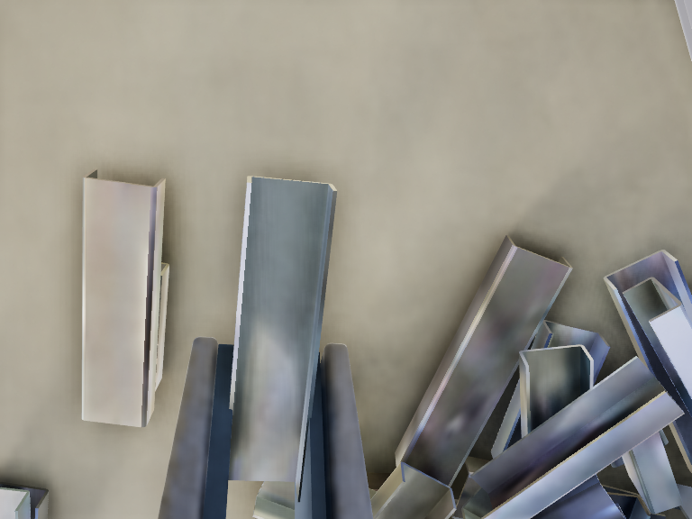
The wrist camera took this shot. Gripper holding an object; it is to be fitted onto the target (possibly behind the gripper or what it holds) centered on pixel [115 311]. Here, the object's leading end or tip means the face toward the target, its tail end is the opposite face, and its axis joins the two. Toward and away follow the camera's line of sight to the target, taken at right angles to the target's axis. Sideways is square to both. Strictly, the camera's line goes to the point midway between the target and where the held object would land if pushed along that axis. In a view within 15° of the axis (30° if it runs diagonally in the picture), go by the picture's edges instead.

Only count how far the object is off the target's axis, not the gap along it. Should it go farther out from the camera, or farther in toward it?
Farther out from the camera, 16.7 mm.
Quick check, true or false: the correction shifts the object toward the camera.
False
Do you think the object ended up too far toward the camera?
Yes
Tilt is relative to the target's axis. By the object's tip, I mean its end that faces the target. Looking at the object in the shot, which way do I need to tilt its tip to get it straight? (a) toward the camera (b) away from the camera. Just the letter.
a
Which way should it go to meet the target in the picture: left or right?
Left
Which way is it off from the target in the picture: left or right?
Right
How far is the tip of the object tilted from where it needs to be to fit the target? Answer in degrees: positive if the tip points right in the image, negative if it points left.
-5°
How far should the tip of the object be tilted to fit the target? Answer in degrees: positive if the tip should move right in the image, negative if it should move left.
+5°
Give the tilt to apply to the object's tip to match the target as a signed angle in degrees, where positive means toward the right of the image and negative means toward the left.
+5°
